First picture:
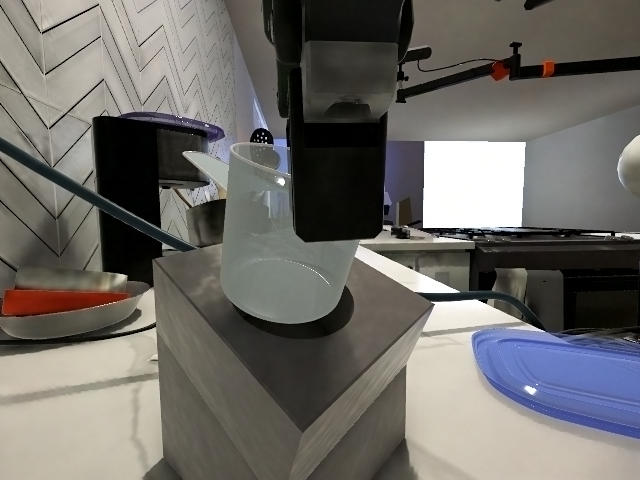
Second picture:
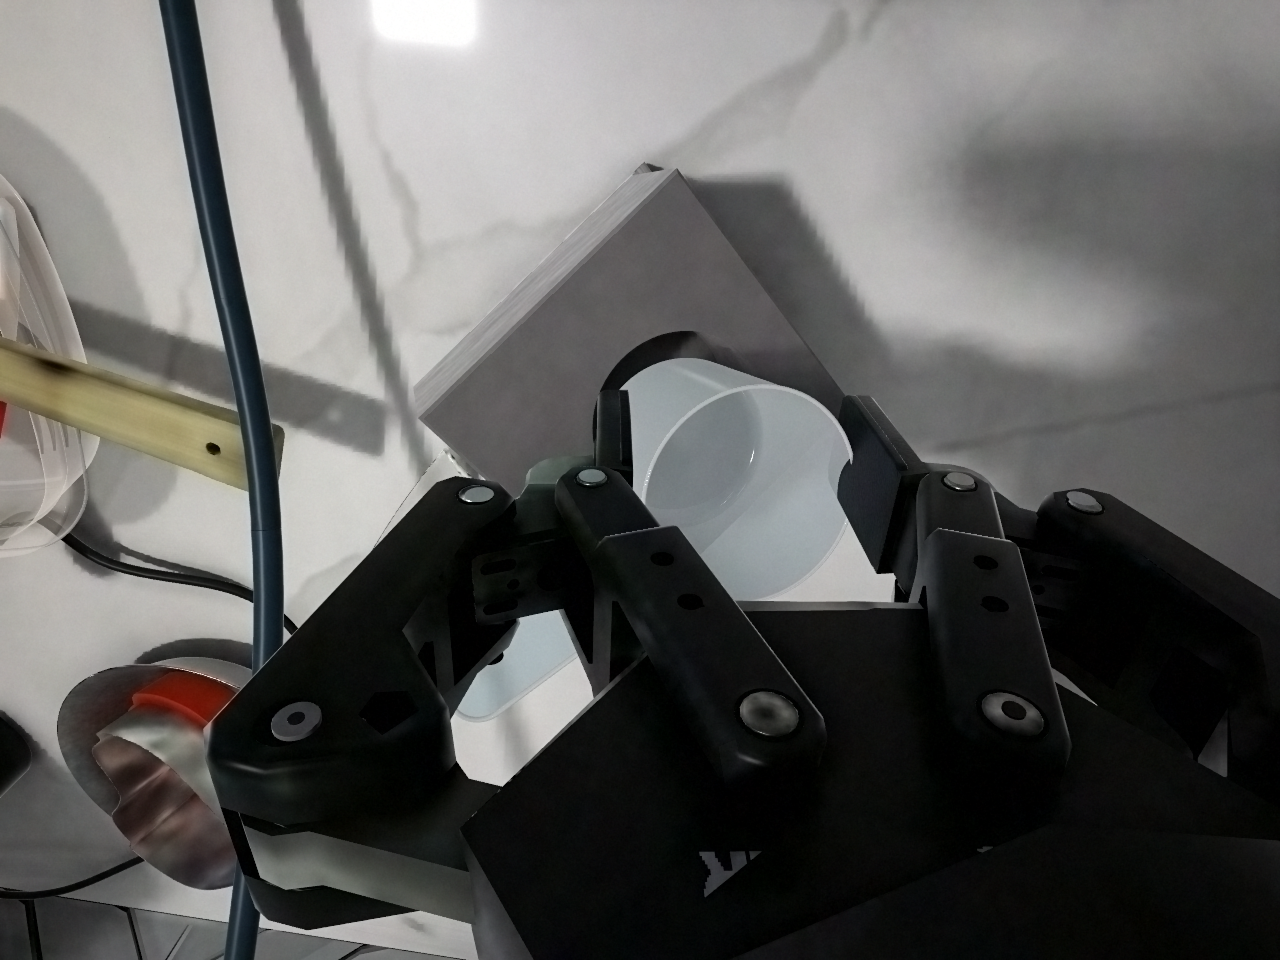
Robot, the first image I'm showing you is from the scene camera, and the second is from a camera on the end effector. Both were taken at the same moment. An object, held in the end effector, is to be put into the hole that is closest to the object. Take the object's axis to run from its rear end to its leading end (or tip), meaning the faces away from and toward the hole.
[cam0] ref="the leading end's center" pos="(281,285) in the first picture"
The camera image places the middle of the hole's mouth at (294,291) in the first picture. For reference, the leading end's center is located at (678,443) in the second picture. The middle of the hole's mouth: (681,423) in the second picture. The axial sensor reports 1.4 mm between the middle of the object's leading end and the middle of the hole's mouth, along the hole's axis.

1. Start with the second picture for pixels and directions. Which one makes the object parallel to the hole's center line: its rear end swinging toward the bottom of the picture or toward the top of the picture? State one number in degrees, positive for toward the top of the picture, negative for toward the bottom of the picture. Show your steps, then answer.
Leading end at (678,443)
30 mm back along its center line: (721,475)
If it were straight, that would be at (724,478)
The difference has a component of 3.3 px toward the top of the picture
At about 4.22 px/mm, that's 3.3 / 4.22 = 0.8 mm
Its rear end leans asin(0.8 / 30) = 2° that way, so its leading end points toward the bottom of the picture
=> -2

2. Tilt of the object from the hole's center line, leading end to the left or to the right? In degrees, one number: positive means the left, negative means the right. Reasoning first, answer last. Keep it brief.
Leading end at (678,443)
30 mm back along its center line: (721,475)
If it were straight, that would be at (724,478)
The difference has a component of 3.0 px to the left
At about 4.13 px/mm, that's 3.0 / 4.13 = 0.7 mm
Its rear end leans asin(0.7 / 30) = 1° that way, so its leading end points to the right
=> -1

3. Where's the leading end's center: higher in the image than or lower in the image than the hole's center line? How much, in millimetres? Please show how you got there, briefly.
Leading end at (678,443), hole at (681,423)
Gap along the axis ≈ 1.4 mm
Pushed straight in, it lands at (676,442)
Its miss has a component of 18.4 px toward the bottom of the picture
Scale that way ≈ 3.7 px/mm
Offset = 18.4 / 3.7 = 5.0 mm
=> lower, 5.0 mm
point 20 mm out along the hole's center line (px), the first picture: (303,246)
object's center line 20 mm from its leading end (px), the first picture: (291,239)
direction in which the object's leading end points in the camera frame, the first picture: [-0.23, 0.89, 0.40]
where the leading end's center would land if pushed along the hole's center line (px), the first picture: (281,288)

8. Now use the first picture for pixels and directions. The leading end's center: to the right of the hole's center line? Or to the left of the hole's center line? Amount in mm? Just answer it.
left, 5.1 mm

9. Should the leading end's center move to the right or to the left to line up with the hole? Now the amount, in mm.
right, 5.1 mm
